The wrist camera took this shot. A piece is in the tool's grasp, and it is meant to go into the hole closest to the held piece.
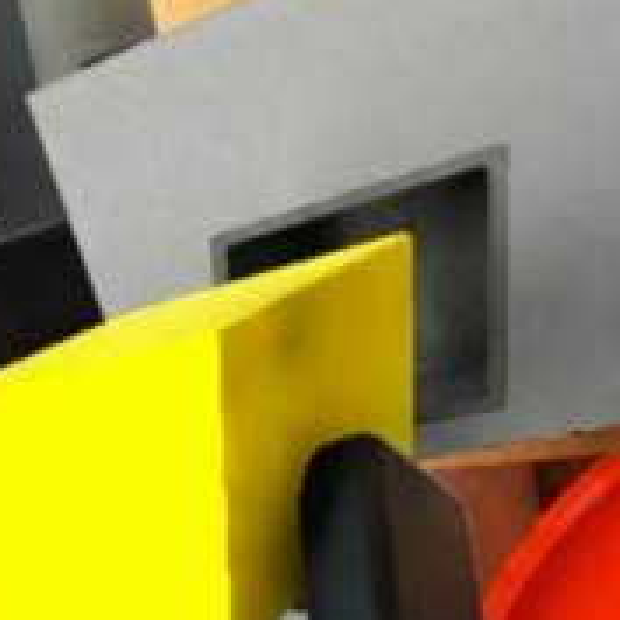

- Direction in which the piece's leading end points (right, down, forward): [0.52, -0.24, 0.82]
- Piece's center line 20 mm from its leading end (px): [169, 459]
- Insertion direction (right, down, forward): [0.52, -0.24, 0.82]
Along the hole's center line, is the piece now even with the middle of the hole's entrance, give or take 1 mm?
No
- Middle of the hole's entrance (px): [351, 318]
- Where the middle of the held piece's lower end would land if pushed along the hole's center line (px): [376, 324]
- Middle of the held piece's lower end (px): [261, 398]
